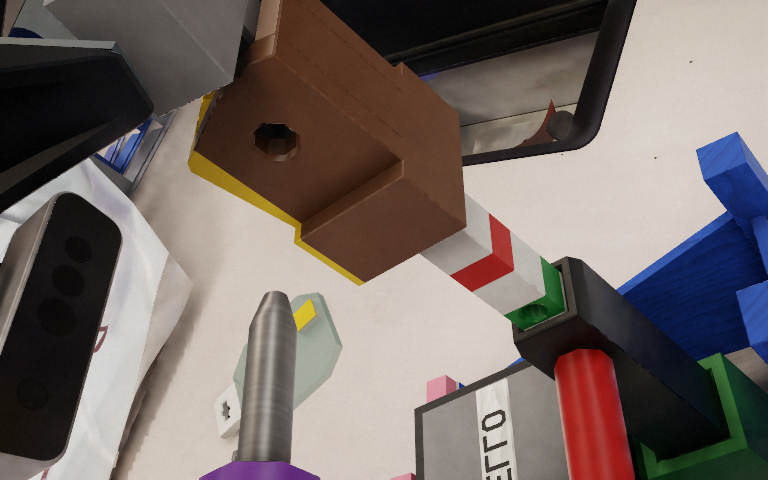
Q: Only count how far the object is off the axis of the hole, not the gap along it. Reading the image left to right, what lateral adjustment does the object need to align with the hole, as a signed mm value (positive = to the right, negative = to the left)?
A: -3 mm

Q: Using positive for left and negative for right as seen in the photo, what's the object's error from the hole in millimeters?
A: -3 mm

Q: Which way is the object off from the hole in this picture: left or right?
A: right
